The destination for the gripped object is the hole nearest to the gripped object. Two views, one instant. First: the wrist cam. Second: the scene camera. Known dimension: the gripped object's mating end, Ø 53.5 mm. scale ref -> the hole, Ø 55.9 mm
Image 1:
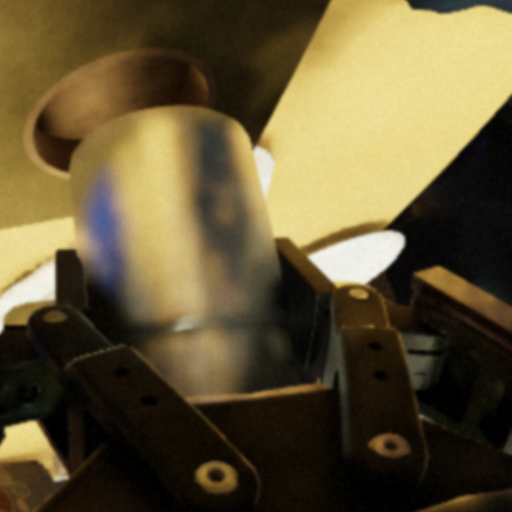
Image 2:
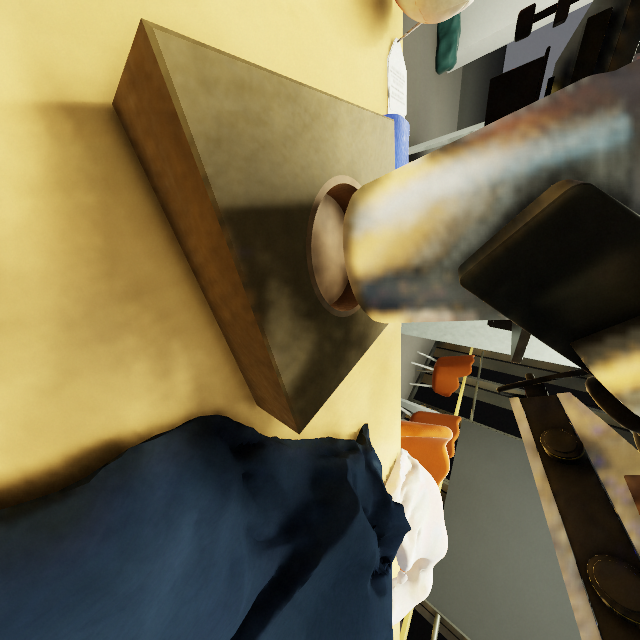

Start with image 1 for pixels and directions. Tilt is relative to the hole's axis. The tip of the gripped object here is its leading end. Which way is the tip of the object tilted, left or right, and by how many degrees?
Right, 11 degrees
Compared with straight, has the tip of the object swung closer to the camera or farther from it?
closer
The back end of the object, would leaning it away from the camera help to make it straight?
No
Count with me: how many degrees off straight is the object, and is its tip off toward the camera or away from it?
5 degrees, toward the camera.
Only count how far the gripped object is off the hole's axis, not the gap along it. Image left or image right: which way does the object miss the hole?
Image right
